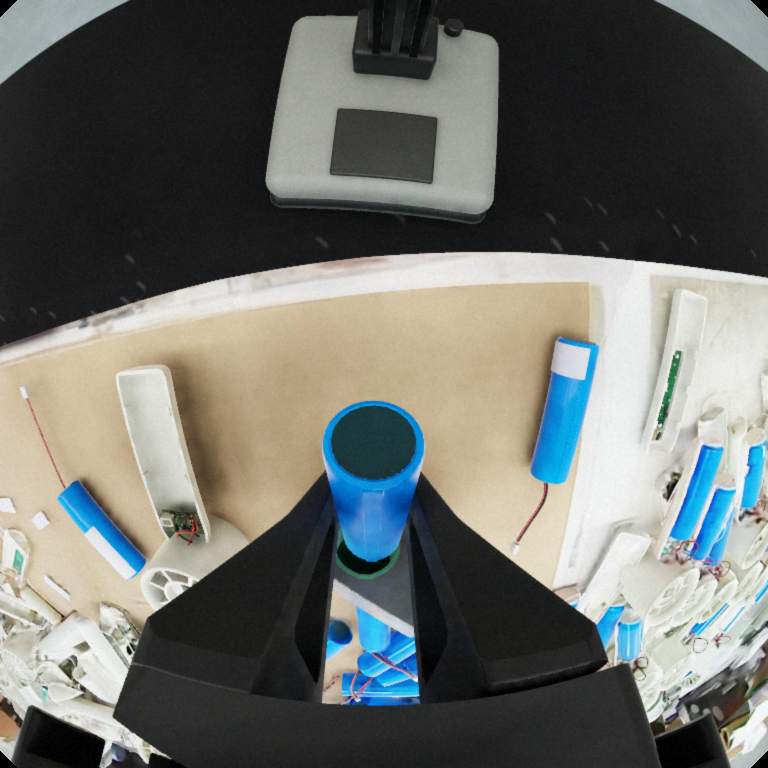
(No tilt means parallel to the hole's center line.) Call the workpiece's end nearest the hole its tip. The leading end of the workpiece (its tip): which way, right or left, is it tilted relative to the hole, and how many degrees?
Right, 3°
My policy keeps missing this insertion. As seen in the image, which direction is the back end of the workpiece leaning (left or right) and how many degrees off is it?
Left, 3 degrees
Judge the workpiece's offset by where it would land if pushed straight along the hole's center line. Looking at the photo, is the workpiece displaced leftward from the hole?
No
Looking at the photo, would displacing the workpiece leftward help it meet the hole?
Yes
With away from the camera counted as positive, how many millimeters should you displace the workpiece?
-4.4 mm
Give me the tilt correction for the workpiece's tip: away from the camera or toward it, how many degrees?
Toward the camera, 2°
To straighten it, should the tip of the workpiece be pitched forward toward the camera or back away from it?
The tip should be pitched forward toward the camera.
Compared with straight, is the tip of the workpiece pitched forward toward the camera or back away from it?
The tip is pitched back away from the camera.
